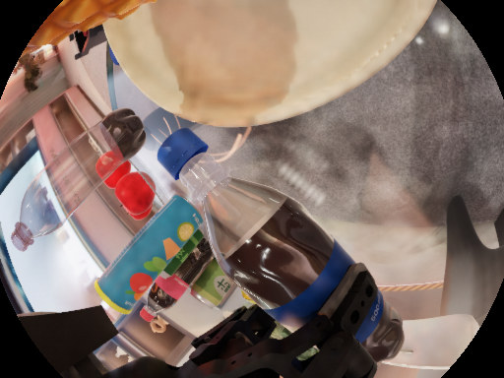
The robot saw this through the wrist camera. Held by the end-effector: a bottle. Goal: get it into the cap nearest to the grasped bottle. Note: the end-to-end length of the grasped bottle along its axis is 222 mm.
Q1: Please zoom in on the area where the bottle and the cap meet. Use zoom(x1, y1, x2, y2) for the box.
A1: zoom(120, 110, 290, 280)
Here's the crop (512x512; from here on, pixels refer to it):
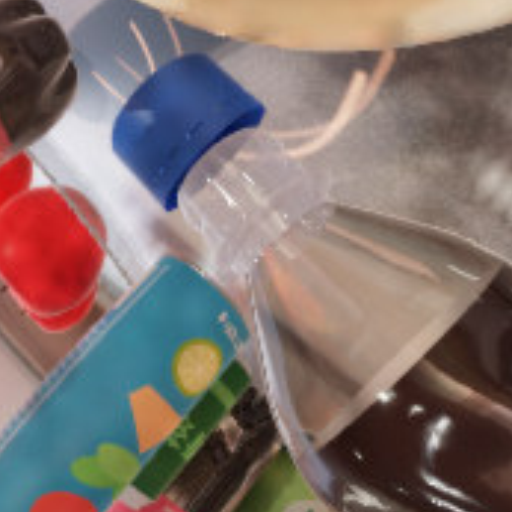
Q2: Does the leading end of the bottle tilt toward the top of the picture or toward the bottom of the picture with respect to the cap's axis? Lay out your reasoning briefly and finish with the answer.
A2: Leading end at [222, 170]
50 mm back along its center line: [379, 339]
If it were straight, that would be at [384, 325]
The difference has a component of 13.3 px toward the bottom of the picture
At about 4.64 px/mm, that's 13.3 / 4.64 = 2.9 mm
Its rear end leans asin(2.9 / 50) = 3° that way, so its leading end points toward the top of the picture
Answer: Up
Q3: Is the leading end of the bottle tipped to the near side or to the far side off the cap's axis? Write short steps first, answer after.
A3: If it were straight, the bottle would be seen about 80° from end-on
It's seen about 67° from end-on
Its rear end leans 80 - 67 = 13° to the near side, so its leading end points to the far side
Answer: Far side
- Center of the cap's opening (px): [202, 146]
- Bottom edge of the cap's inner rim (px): [155, 196]
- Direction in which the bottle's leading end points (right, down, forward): [-0.70, -0.71, 0.10]
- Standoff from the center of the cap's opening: 6.5 mm
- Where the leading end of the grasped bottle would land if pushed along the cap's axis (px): [202, 150]
